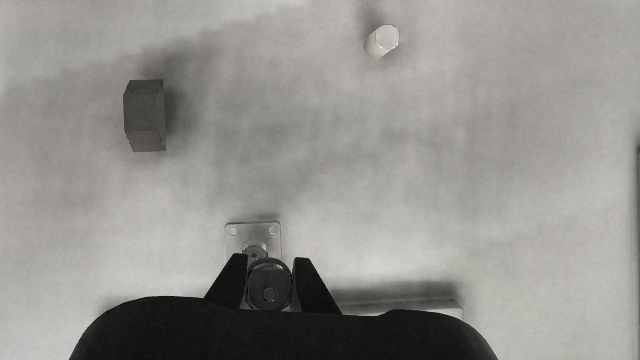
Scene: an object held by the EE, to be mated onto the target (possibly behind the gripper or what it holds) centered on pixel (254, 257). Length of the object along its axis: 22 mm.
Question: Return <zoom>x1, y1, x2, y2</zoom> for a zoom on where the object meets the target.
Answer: <zoom>210, 210, 310, 310</zoom>
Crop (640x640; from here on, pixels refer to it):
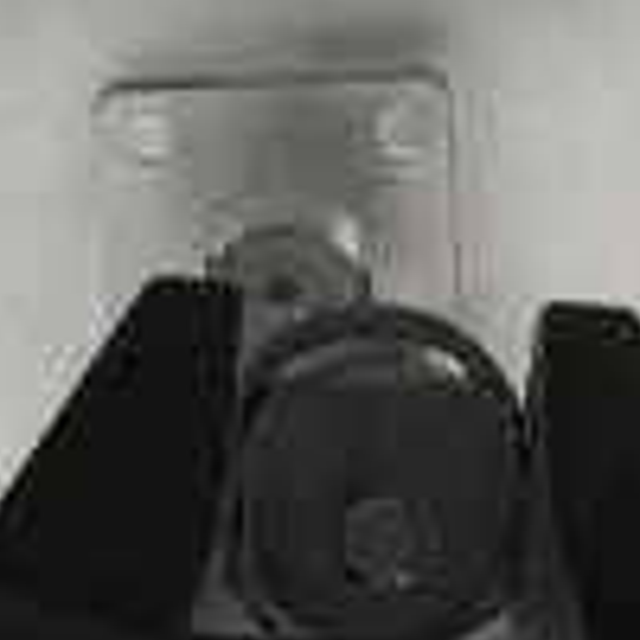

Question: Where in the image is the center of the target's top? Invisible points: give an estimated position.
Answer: [283, 306]

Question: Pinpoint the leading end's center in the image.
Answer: [368, 461]

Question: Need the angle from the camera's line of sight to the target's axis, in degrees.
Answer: 9

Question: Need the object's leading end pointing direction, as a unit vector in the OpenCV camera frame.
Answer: [-0.10, 0.00, 0.99]

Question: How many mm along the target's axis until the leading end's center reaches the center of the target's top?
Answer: Can't tell exactly when looking along the axis: roughly 0 to 16 mm. A side view would settle it.

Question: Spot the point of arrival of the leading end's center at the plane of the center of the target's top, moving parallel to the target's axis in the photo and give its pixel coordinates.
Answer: [364, 439]

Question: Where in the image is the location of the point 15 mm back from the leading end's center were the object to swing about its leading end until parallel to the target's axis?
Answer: [380, 530]

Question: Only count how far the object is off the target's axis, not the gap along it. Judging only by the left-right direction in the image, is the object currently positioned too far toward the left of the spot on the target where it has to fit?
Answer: No

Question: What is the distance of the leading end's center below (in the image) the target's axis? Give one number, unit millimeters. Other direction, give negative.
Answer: +6

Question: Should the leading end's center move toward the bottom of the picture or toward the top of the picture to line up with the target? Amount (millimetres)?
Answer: 6 mm up

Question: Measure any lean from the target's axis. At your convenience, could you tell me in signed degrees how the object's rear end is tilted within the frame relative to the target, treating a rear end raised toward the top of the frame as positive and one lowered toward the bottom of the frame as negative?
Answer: +2°

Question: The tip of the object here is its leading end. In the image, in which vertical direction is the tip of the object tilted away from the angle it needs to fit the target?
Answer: Down
